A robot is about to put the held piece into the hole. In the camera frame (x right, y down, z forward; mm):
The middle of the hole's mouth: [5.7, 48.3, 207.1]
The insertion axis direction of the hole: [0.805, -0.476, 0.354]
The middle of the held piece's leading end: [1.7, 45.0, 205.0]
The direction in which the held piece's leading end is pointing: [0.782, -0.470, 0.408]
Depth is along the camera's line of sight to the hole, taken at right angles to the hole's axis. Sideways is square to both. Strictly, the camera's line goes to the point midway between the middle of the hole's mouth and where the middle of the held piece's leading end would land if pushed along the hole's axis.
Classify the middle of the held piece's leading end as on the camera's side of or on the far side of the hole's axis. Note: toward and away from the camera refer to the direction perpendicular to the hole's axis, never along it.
camera's side

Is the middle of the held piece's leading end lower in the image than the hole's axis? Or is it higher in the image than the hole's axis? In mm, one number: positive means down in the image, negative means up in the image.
-4.5

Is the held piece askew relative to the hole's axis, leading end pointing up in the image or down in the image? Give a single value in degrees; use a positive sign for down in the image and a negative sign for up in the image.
-1

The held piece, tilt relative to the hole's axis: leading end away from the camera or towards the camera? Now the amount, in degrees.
away, 3 degrees
